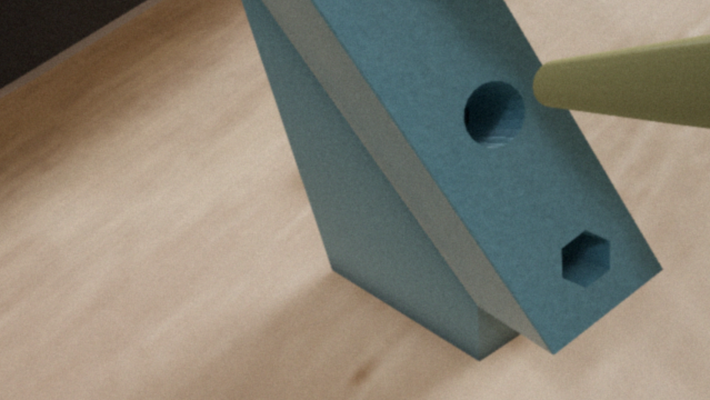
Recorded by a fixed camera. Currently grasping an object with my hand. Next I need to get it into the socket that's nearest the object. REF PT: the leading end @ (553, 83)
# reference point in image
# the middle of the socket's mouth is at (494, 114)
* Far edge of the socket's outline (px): (525, 111)
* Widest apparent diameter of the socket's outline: 67 px
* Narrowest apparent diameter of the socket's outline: 60 px
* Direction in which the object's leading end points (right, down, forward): [-0.16, -0.25, 0.96]
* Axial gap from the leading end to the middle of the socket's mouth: 6 mm
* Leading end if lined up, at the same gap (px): (510, 113)
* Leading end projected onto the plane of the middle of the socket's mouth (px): (535, 86)
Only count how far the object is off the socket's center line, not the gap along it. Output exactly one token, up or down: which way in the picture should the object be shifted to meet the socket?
down
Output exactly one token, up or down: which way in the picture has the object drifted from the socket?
up
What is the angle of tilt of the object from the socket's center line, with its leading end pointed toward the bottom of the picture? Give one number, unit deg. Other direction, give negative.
-4.0
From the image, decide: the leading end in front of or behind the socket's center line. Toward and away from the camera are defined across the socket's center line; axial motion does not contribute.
Behind
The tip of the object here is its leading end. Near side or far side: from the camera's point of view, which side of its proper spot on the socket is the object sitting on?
Far side
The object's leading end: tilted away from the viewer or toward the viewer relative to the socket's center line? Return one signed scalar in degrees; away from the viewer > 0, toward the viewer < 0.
-0.4
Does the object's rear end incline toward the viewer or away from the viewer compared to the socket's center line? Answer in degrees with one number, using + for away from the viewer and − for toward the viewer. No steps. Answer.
0.4
